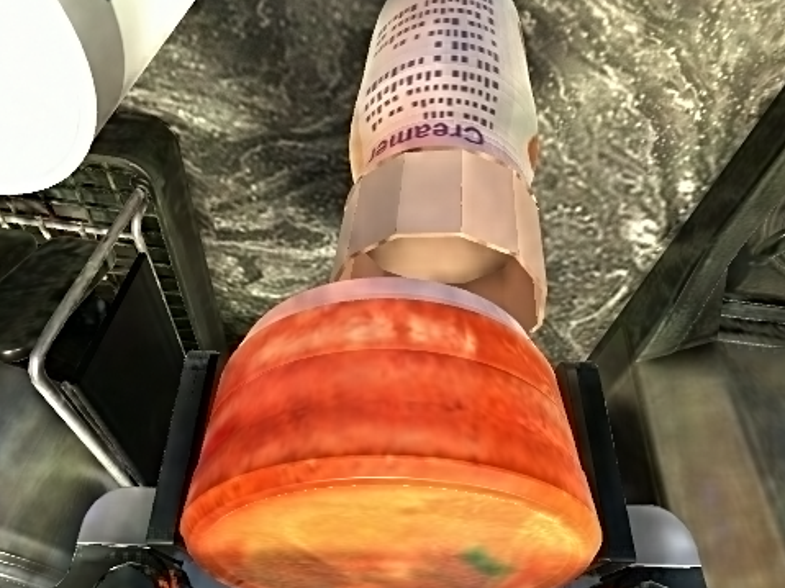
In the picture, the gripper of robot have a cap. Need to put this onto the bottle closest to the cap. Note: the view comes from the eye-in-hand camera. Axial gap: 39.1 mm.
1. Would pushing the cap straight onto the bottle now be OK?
Not yet. Tilt the cap's back end 5.7 degrees left and 4.4 degrees to the far side, pivoting on its leading end. Shift the cap 11.1 mm right and 23.1 mm to the far side. Then push it straight on.
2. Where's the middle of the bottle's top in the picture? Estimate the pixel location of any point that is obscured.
(434, 307)
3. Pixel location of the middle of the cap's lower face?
(385, 379)
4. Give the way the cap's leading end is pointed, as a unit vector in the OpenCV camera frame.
[0.03, -0.71, 0.71]
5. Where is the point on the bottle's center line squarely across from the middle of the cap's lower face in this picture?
(428, 429)
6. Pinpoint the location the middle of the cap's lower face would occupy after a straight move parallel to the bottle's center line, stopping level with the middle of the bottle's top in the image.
(399, 252)
